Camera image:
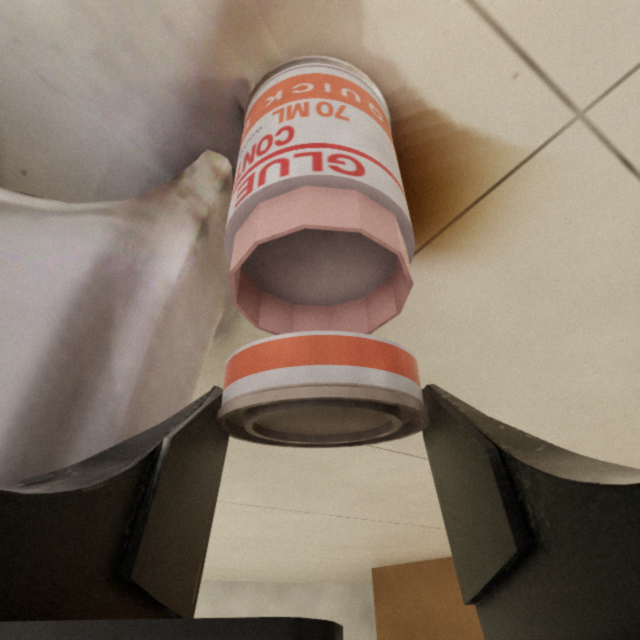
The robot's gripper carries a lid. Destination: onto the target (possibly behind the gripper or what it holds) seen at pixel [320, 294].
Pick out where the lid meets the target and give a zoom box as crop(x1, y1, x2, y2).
crop(200, 160, 510, 470)
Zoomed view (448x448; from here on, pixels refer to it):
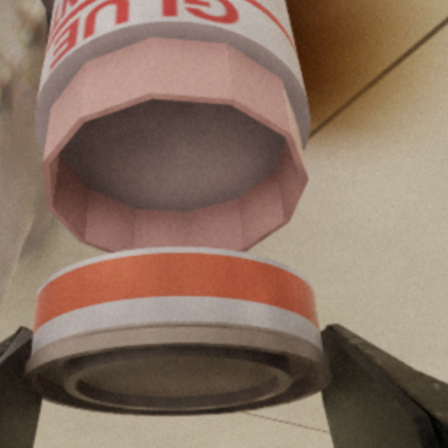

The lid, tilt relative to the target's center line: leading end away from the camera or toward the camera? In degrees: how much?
8.3 degrees toward

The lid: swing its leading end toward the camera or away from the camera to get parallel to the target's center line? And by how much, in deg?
8.3 degrees away

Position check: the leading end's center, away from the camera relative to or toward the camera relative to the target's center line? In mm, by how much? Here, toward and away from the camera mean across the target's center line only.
24 mm away

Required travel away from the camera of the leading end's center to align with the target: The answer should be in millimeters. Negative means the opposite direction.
-24

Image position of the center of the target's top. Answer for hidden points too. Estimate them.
(174, 194)

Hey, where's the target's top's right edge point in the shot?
(306, 191)

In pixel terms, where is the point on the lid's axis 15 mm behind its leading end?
(177, 366)

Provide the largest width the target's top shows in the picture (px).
264

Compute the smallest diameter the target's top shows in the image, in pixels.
170

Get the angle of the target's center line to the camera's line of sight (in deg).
50.4

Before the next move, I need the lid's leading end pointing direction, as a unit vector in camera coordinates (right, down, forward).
[-0.02, -0.88, 0.47]

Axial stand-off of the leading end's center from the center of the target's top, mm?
16 mm

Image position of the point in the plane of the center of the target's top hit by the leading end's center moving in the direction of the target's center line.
(175, 252)

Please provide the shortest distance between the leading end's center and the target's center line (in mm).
24
